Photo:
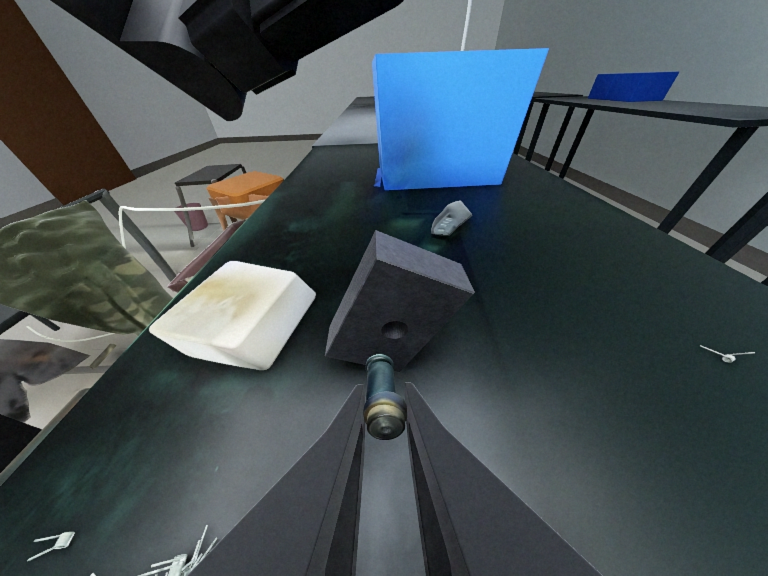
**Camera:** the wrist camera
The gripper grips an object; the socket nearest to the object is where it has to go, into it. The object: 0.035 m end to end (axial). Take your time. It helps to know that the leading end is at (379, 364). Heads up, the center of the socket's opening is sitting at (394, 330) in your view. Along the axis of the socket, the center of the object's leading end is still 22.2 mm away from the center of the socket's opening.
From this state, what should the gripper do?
Swing the object's tail end 16.2° away from the camera, pivoting on its leading end. Move the object 9.6 mm right and 0.9 mm away from the camera. Then slide it straight in.
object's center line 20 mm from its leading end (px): (380, 397)
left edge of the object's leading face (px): (365, 365)
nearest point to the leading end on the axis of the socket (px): (398, 364)
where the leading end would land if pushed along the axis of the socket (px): (378, 330)
